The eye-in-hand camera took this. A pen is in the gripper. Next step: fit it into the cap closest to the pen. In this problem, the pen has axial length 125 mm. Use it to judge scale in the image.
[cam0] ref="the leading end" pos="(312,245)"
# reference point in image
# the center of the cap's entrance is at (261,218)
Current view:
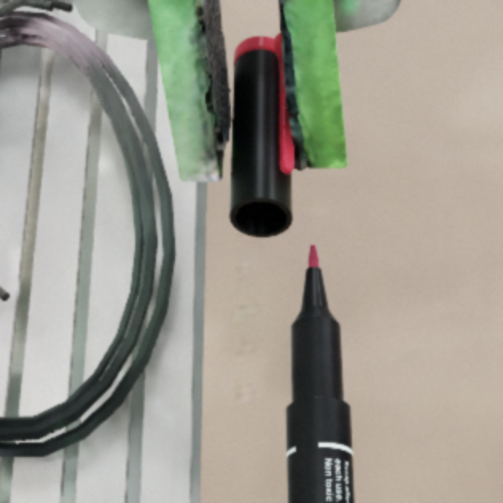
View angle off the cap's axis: 52 degrees
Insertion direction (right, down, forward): [-0.04, -0.91, 0.40]
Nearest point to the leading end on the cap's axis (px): (261,232)
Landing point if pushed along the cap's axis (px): (312,231)
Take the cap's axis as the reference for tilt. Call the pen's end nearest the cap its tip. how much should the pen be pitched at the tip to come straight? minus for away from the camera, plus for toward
-6°
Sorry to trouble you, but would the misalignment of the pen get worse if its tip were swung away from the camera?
No
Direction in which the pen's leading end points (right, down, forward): [-0.05, -0.95, 0.31]
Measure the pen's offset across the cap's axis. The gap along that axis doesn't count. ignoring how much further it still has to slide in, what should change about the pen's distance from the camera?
make it closer
